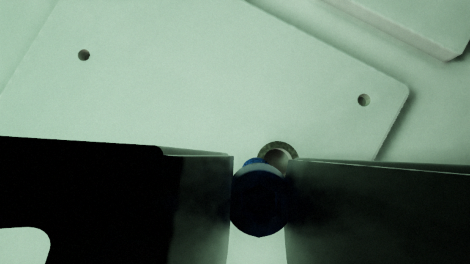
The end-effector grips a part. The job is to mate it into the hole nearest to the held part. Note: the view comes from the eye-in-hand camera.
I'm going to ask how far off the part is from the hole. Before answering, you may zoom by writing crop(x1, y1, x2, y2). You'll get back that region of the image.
crop(170, 90, 310, 230)
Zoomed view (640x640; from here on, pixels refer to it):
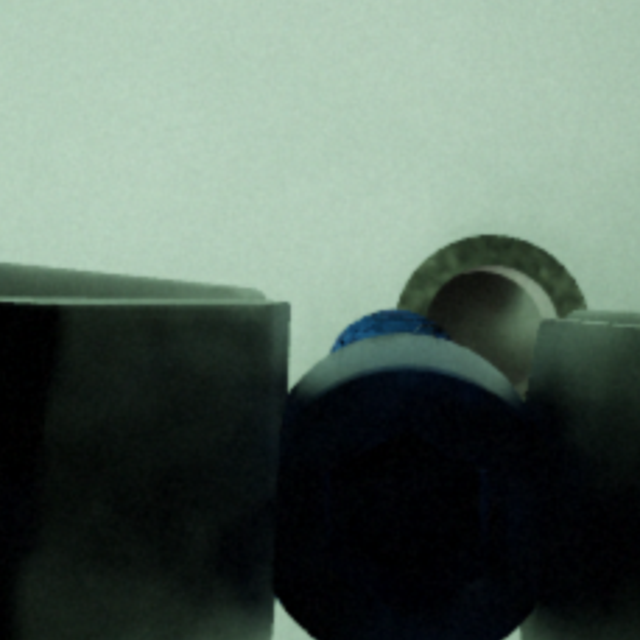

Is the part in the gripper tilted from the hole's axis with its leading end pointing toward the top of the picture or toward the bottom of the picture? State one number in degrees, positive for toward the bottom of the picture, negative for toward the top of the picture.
-10

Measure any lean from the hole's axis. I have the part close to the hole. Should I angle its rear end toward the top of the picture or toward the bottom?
Top

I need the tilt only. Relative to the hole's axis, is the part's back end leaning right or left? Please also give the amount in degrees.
0°

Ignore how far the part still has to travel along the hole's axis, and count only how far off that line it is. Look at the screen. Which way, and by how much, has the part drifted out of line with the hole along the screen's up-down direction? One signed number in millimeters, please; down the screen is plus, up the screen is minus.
+2.6 mm

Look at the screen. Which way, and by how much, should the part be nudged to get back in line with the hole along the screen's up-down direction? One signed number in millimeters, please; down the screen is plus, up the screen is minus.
-2.6 mm

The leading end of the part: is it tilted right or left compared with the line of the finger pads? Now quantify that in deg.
1° right

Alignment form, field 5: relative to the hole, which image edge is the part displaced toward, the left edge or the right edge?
Left edge

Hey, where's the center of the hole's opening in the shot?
(491, 333)

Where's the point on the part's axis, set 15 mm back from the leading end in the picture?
(397, 438)

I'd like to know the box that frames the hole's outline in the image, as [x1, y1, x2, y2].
[423, 265, 560, 401]

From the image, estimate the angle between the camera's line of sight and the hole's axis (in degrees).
4

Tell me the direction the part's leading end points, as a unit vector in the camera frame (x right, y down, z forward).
[0.05, -0.08, 1.00]

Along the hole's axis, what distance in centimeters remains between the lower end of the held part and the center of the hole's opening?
Hard to tell from nearly end-on: probably 0.30 to 1.40 cm. A look from the side would help.

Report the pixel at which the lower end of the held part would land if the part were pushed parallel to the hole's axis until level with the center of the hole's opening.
(392, 372)

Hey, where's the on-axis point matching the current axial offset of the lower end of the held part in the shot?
(503, 333)

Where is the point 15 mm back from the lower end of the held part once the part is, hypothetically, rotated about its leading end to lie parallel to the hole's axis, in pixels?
(397, 384)
